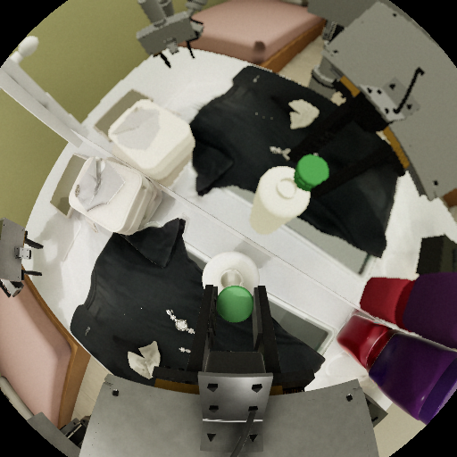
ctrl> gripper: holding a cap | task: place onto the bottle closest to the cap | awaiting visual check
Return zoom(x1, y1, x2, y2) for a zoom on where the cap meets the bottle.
zoom(170, 250, 270, 350)
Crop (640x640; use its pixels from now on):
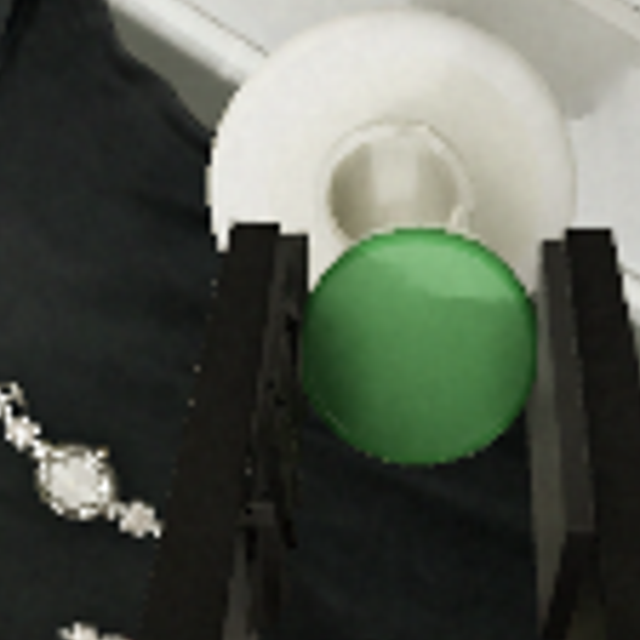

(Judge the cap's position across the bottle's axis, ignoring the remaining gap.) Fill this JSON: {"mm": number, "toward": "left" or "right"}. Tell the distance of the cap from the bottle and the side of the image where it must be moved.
{"mm": 4.4, "toward": "left"}

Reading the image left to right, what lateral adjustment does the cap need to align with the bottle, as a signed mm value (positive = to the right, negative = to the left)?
-4.4 mm

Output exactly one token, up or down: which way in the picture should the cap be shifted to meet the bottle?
up

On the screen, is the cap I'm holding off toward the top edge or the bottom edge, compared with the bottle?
bottom

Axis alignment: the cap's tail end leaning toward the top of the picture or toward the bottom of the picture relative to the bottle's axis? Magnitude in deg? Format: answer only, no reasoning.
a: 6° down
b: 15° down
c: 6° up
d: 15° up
c

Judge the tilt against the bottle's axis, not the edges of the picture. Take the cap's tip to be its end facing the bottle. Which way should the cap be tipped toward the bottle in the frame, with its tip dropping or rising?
rising
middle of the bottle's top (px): [392, 202]
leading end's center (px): [418, 325]
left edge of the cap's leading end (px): [311, 324]
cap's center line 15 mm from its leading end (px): [418, 338]
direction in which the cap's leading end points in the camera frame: [0.03, 0.25, 0.97]
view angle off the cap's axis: 7°
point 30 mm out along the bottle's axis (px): [387, 230]

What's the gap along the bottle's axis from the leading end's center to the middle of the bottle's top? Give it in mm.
Can't tell exactly from nearly end-on: probably 4 to 25 mm. A look from the side would help.
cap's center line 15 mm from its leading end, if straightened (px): [418, 349]
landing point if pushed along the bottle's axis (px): [418, 299]
